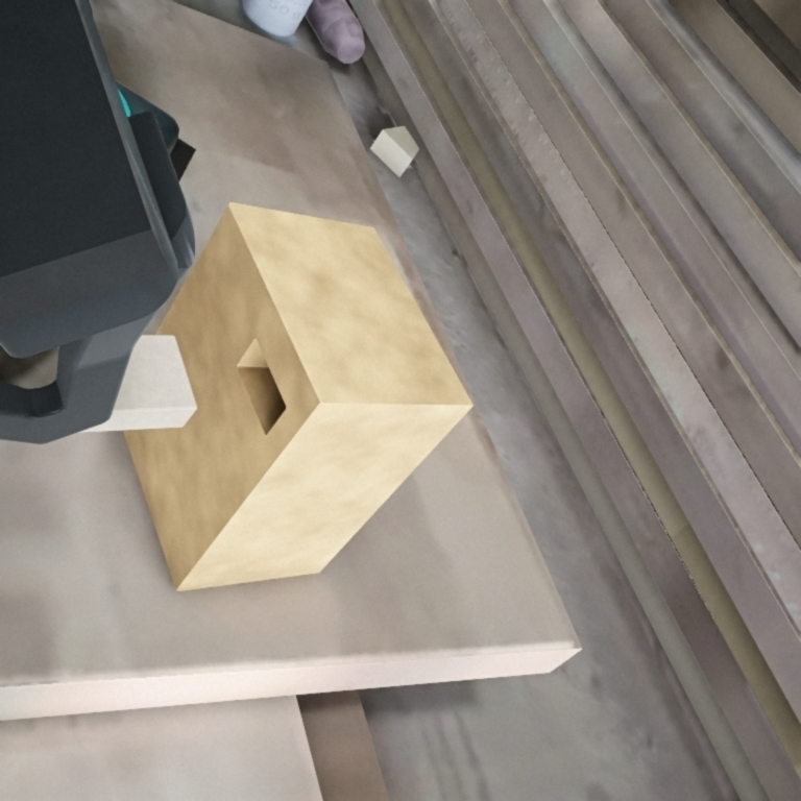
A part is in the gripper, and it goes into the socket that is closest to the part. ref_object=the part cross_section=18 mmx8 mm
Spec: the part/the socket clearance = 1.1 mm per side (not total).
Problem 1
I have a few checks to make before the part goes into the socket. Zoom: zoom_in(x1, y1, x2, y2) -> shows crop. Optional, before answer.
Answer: zoom_in(30, 180, 410, 560)
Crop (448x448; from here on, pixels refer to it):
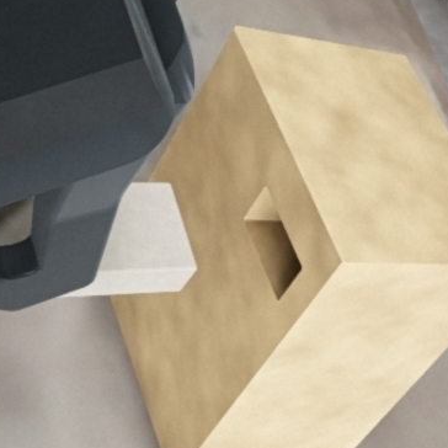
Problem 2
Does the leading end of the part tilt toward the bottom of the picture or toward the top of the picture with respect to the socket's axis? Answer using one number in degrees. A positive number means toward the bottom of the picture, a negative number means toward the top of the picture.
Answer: -3
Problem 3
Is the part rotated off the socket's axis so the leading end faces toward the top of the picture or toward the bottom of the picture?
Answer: Up
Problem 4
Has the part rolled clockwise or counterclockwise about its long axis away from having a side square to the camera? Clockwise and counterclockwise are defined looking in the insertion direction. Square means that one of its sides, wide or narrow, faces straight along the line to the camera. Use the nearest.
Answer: Counterclockwise
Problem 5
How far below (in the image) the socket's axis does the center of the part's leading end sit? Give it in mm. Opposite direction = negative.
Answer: -1
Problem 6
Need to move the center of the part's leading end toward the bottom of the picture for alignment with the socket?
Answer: Yes
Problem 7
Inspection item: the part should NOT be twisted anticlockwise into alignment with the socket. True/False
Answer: False
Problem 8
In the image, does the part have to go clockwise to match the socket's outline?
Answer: No.
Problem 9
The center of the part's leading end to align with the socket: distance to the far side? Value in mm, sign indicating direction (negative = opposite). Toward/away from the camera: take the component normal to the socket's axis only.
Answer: -1
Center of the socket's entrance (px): [271, 242]
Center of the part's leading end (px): [175, 236]
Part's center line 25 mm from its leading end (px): [34, 239]
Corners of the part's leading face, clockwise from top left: [171, 181], [198, 268], [180, 292], [154, 206]
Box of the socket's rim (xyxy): [243, 184, 302, 301]
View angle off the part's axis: 63°
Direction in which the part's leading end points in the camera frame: [0.76, -0.03, 0.65]
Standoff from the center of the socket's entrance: 20 mm
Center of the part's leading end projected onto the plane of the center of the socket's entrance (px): [270, 239]
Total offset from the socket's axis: 1 mm
